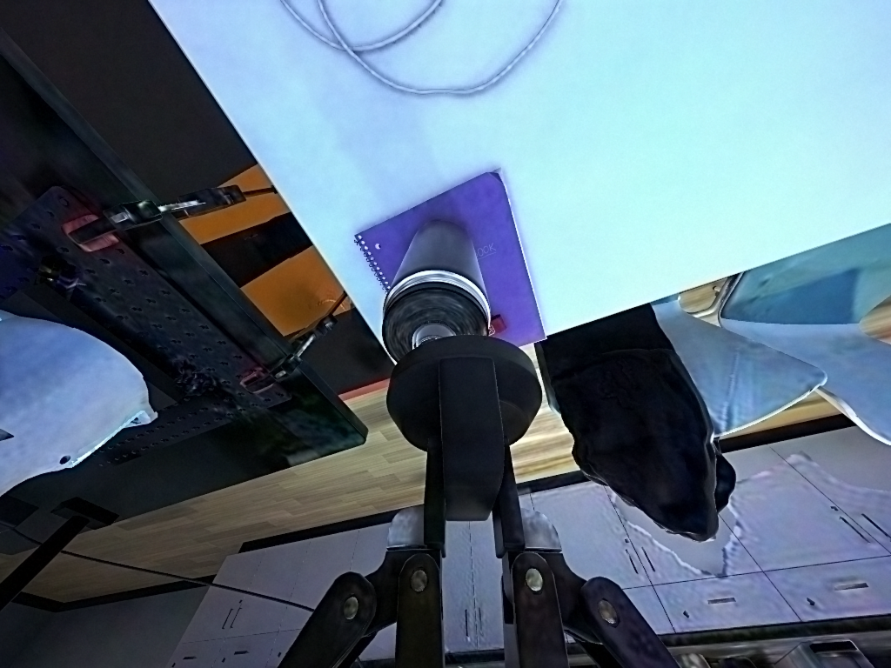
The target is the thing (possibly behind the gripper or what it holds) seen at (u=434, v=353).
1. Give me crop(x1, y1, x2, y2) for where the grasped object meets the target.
crop(290, 270, 600, 580)
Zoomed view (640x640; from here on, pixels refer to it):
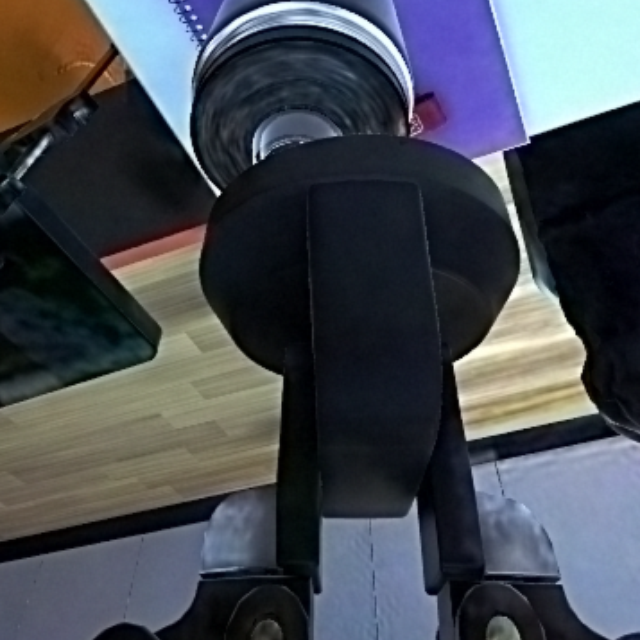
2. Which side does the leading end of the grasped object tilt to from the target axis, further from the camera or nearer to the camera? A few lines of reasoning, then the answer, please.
If it were straight, the grasped object would be seen about 44° from end-on
It's seen about 53° from end-on
Its tail end leans 53 - 44 = 9° further from the camera, so its leading end points nearer to the camera
So: nearer
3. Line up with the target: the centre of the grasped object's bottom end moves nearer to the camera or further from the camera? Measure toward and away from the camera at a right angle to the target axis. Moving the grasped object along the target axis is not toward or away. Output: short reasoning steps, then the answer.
Leading end at [355, 241], target at [297, 173]
Gap along the axis ≈ 33.9 mm
Pushed straight on, it lands at [351, 164]
Its miss has a component of 9.7 px nearer to the camera
Scale that way ≈ 2.59 px/mm
Offset = 9.7 / 2.59 = 3.7 mm
So: further
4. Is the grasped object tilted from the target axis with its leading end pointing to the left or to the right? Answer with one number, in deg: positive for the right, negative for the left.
-1
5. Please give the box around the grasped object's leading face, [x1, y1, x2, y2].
[206, 133, 506, 318]
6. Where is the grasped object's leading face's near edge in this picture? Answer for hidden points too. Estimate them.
[365, 130]
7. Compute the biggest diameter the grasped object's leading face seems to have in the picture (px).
301
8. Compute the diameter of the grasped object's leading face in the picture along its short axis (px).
185
